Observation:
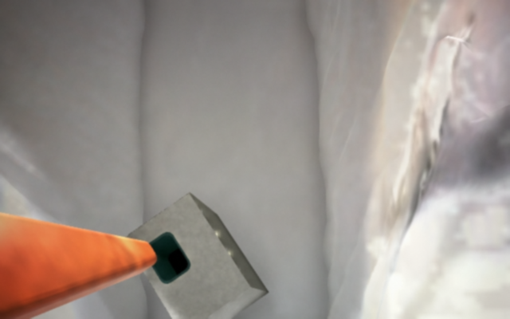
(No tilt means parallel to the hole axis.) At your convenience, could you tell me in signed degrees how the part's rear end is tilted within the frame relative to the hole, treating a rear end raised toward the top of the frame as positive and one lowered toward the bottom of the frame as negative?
-6°

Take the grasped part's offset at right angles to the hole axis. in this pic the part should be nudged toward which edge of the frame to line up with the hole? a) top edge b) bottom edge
a

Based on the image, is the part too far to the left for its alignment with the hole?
No

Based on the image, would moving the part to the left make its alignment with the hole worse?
No
